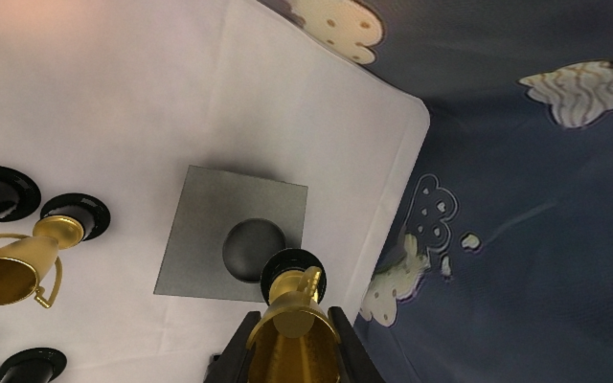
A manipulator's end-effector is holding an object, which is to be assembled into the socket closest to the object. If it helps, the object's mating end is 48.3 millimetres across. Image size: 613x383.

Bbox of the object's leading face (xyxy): [260, 247, 326, 317]
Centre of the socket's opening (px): (256, 249)
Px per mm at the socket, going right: 1.2
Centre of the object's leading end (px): (293, 281)
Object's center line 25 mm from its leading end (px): (293, 292)
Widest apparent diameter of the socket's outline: 67 px
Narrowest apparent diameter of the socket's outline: 63 px
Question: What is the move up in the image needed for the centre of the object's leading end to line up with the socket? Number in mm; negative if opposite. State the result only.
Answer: 22.6
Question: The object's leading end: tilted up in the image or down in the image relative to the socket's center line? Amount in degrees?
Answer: 6.2 degrees up
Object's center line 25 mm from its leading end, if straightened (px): (300, 287)
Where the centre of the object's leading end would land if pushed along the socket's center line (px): (288, 277)
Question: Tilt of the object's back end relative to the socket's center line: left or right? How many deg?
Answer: 10.0 degrees left
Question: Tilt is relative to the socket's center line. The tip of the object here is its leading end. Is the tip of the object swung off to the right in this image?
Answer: Yes.
